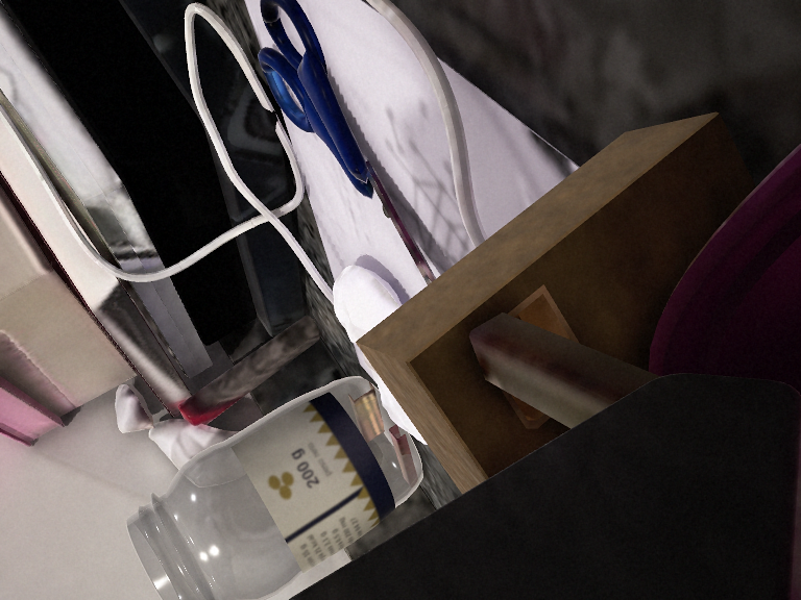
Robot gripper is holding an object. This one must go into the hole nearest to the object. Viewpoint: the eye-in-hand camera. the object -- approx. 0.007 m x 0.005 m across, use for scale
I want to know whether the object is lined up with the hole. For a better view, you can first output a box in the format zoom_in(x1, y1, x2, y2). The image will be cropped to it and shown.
zoom_in(290, 200, 610, 520)
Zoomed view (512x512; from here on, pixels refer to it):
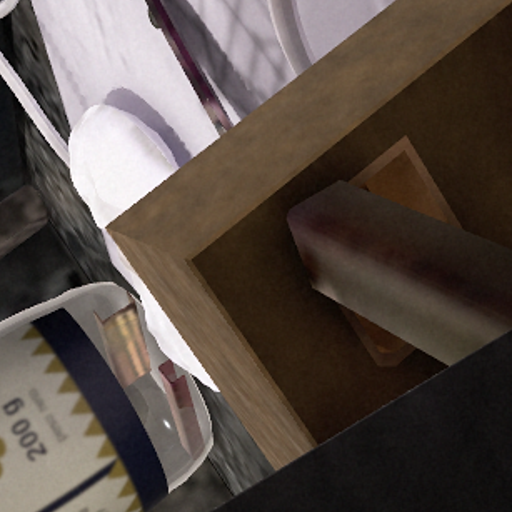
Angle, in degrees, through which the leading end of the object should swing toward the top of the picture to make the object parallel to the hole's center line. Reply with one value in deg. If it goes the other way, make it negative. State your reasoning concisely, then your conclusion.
Leading end at (327, 236)
20 mm back along its center line: (505, 324)
If it were straight, that would be at (487, 279)
The difference has a component of 38.8 px toward the bottom of the picture
At about 17.2 px/mm, that's 38.8 / 17.2 = 2.3 mm
Its back end leans asin(2.3 / 20) = 7° that way, so its leading end points toward the top of the picture
=> -7
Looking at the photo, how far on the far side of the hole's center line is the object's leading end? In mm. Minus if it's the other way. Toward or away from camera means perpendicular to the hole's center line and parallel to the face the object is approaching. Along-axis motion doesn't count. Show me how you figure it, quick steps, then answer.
Leading end at (327, 236), hole at (395, 256)
Gap along the axis ≈ 1.3 mm
Pushed straight in, it lands at (319, 234)
Its miss has a component of 79.0 px nearer to the camera
Scale that way ≈ 11.71 px/mm
Offset = 79.0 / 11.71 = 6.7 mm
=> -6.7
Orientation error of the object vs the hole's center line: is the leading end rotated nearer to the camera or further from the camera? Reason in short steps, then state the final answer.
Leading end at (327, 236)
20 mm back along its center line: (505, 324)
If it were straight, that would be at (487, 279)
The difference has a component of 31.3 px further from the camera
At about 14.35 px/mm, that's 31.3 / 14.35 = 2.2 mm
Its back end leans asin(2.2 / 20) = 6° that way, so its leading end points nearer to the camera
=> nearer
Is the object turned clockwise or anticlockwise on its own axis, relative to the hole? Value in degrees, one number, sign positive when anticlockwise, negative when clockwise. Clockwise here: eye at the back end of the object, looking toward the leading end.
-9
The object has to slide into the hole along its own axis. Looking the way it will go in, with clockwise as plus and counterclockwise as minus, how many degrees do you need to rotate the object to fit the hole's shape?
-9°
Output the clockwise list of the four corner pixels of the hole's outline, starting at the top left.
(302, 233), (404, 149), (482, 277), (385, 361)
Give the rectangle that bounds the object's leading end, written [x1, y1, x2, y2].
[283, 179, 368, 293]
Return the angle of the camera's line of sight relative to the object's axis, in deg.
35
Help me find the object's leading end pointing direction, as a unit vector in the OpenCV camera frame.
[-0.41, -0.20, 0.89]
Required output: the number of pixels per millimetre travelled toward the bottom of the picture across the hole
13.2
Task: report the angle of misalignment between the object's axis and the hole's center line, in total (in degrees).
9
